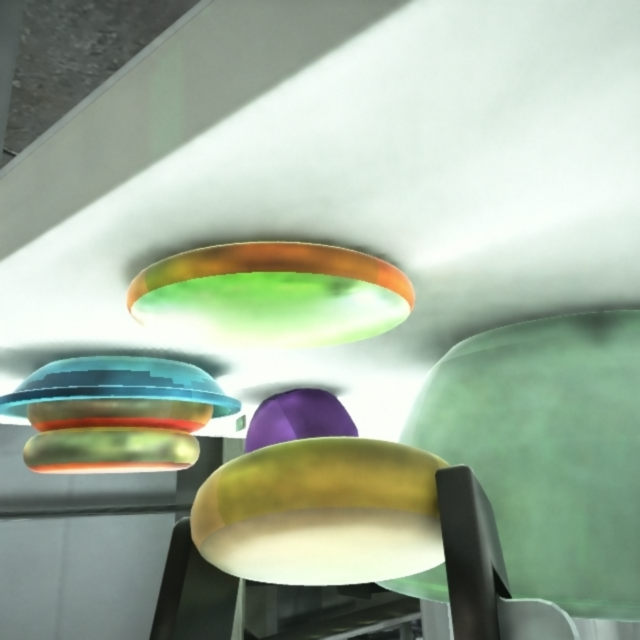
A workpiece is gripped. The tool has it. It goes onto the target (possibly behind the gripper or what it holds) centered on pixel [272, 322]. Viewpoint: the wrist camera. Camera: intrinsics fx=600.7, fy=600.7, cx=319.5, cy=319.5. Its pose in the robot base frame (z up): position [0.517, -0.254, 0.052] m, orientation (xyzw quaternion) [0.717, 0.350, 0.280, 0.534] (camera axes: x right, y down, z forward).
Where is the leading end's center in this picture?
(329, 479)
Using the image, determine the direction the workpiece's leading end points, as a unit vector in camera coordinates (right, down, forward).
[-0.04, -0.81, 0.59]
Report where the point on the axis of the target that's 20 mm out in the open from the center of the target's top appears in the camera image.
(273, 399)
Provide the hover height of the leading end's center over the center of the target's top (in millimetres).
39.7
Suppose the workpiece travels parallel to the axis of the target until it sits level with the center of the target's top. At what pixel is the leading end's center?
(324, 320)
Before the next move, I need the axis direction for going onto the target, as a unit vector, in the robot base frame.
[0.00, 0.00, -1.00]
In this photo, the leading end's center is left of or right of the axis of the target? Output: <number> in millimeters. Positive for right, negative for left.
13.5
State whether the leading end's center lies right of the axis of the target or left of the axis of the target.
right
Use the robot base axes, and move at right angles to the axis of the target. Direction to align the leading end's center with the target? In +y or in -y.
-y
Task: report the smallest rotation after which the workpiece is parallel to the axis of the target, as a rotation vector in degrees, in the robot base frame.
[13, 16, 0]
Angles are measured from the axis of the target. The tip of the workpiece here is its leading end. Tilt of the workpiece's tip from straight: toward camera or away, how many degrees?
Away, 20°
